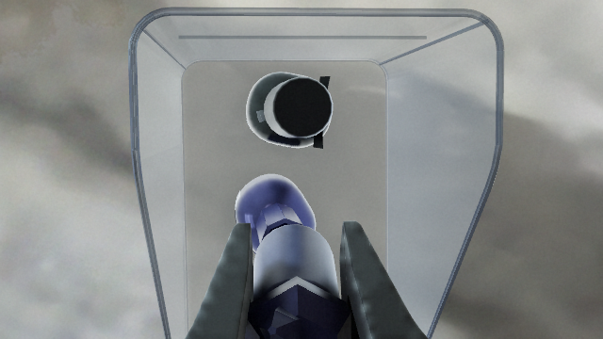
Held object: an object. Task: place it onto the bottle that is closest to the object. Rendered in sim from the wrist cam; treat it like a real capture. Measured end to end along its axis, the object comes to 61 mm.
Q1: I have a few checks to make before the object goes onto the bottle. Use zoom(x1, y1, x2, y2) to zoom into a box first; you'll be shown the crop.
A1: zoom(190, 149, 380, 339)
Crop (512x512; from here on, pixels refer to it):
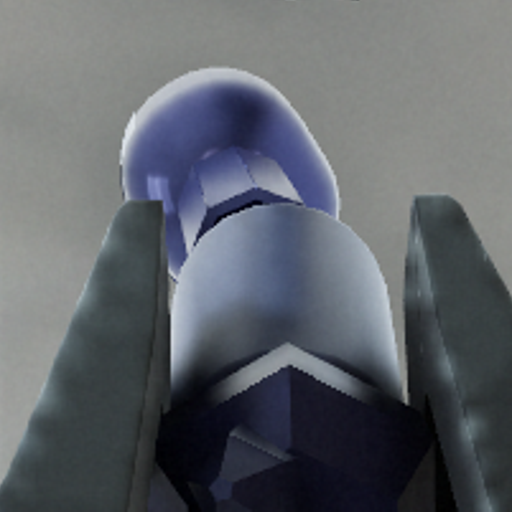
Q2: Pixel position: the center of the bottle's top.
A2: [257, 255]
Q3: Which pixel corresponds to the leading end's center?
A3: [280, 304]
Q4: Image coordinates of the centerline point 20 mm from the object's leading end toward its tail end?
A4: [284, 376]
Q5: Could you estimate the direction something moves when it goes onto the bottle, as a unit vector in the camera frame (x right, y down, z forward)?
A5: [-0.09, -0.07, 0.99]
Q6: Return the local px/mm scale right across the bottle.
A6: 8.6
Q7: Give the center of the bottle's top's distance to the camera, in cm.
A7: 20.7 cm
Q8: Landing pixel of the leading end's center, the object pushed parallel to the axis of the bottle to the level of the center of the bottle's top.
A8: [255, 239]
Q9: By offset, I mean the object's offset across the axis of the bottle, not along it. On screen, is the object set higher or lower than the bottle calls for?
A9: higher
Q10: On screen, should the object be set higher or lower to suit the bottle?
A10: lower
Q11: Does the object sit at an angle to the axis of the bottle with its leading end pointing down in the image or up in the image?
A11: up
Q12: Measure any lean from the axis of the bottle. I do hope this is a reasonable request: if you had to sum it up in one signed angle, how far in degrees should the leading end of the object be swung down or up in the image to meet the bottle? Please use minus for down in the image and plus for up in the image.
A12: -5°
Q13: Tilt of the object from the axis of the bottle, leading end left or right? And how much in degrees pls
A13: 4° right
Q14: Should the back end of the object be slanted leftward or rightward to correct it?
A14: It should be slanted rightward.
